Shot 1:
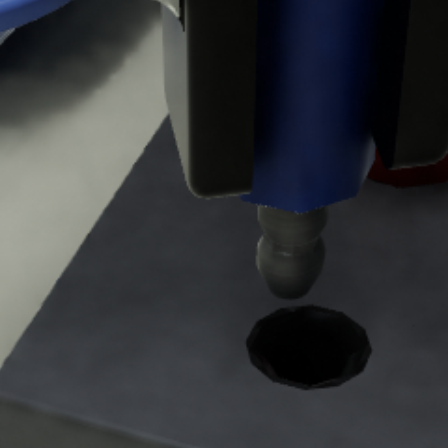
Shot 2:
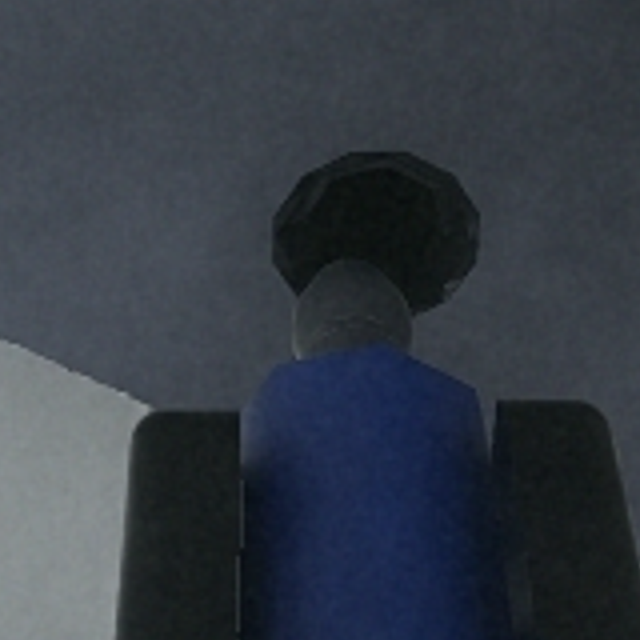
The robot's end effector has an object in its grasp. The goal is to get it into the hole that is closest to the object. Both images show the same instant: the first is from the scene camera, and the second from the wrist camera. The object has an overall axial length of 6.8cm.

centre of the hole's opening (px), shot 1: x=308, y=346
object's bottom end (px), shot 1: x=289, y=287
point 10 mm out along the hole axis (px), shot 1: x=314, y=285
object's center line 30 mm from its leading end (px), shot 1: x=300, y=75
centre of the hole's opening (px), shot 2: x=376, y=239
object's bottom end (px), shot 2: x=349, y=286
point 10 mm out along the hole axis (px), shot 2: x=386, y=319
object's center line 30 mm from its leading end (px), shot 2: x=368, y=586
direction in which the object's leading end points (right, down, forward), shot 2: [0.01, -0.46, 0.89]
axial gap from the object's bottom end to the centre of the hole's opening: 0.8 cm
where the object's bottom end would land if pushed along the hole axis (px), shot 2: x=341, y=219
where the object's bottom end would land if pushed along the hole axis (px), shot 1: x=285, y=338
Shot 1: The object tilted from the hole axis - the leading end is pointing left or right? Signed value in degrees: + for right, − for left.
1.4
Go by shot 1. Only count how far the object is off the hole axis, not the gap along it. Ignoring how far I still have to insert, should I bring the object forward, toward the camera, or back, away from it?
I should bring it forward.
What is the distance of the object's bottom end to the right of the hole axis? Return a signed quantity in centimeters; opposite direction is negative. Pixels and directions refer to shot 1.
-0.3
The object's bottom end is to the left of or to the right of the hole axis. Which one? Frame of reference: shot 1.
left
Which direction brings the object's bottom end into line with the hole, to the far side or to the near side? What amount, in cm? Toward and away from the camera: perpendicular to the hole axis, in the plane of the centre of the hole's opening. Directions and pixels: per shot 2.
far side, 0.2 cm
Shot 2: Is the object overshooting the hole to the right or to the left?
left
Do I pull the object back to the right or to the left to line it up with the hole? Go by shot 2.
right
